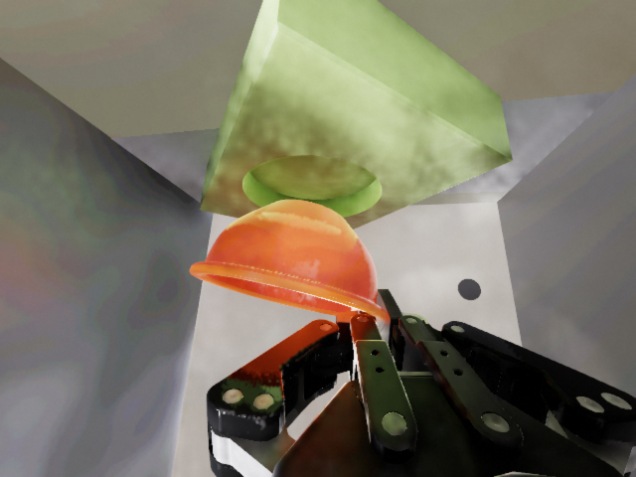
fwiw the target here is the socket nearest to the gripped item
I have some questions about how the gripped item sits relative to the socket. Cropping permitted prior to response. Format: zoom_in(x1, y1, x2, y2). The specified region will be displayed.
zoom_in(160, 120, 400, 360)
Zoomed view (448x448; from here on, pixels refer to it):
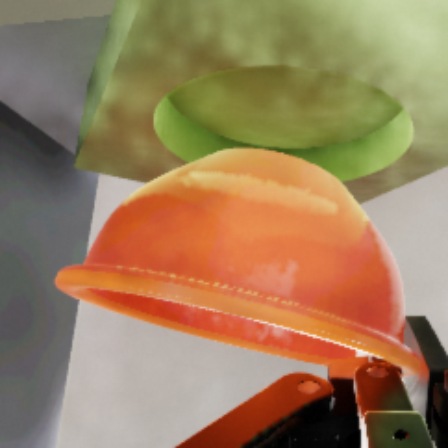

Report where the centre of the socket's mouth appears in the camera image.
(283, 140)

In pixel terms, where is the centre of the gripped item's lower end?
(277, 183)

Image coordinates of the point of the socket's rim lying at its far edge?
(281, 185)

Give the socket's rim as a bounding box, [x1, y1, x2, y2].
[153, 65, 413, 185]

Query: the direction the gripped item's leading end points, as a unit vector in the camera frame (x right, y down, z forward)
[0.22, -0.92, 0.32]

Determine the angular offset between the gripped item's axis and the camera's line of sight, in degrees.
67.9°

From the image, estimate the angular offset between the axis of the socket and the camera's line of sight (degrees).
63.9°

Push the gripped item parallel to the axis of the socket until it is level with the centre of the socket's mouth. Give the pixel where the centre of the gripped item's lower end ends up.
(278, 159)

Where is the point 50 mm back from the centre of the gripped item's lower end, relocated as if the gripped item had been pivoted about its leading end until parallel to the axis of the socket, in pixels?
(269, 333)

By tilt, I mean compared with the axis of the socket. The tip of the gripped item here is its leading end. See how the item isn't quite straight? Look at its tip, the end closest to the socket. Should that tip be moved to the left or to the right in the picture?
Left

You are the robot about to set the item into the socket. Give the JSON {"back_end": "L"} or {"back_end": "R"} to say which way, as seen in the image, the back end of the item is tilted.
{"back_end": "L"}

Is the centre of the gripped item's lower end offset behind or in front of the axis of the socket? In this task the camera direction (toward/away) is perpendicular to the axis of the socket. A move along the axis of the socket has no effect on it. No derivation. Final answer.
Behind

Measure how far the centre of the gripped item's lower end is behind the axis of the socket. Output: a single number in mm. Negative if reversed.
+15
